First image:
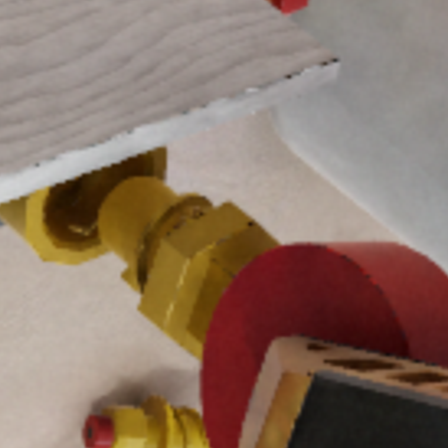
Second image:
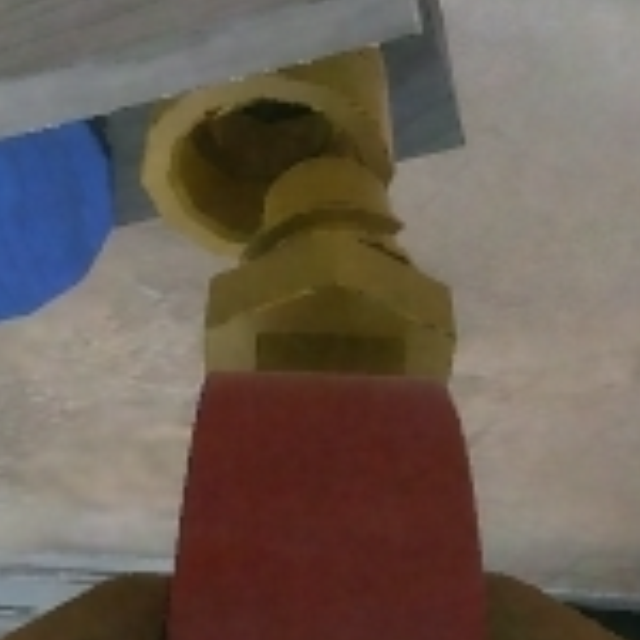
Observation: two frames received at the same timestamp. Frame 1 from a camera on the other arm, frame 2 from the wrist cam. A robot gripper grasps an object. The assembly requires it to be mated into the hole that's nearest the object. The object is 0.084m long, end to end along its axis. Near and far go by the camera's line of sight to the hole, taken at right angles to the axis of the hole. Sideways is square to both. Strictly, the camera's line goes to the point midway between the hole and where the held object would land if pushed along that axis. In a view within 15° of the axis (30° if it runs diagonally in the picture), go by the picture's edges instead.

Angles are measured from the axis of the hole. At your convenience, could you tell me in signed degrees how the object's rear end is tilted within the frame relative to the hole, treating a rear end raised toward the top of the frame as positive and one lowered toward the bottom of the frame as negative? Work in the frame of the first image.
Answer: +2°
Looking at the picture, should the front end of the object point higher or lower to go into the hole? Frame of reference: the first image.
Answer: higher
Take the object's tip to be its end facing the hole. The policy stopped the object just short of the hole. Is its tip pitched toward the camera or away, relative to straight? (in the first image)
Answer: Its tip is pitched away from the camera.
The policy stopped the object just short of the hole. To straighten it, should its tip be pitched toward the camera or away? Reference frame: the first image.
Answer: Its tip should be pitched toward the camera.
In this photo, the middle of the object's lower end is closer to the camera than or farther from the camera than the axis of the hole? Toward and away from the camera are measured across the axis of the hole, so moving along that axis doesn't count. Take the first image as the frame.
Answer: farther
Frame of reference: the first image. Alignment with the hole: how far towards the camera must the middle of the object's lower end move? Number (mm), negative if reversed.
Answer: 7.6
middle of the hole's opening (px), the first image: (98, 194)
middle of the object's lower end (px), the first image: (128, 209)
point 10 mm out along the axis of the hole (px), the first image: (132, 225)
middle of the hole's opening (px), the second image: (267, 177)
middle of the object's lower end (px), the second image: (328, 200)
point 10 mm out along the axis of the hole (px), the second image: (265, 235)
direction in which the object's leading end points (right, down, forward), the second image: [-0.02, -0.65, 0.76]
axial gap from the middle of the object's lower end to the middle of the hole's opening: 0.8 mm
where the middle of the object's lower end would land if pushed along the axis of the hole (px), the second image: (328, 196)
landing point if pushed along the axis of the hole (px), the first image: (125, 206)
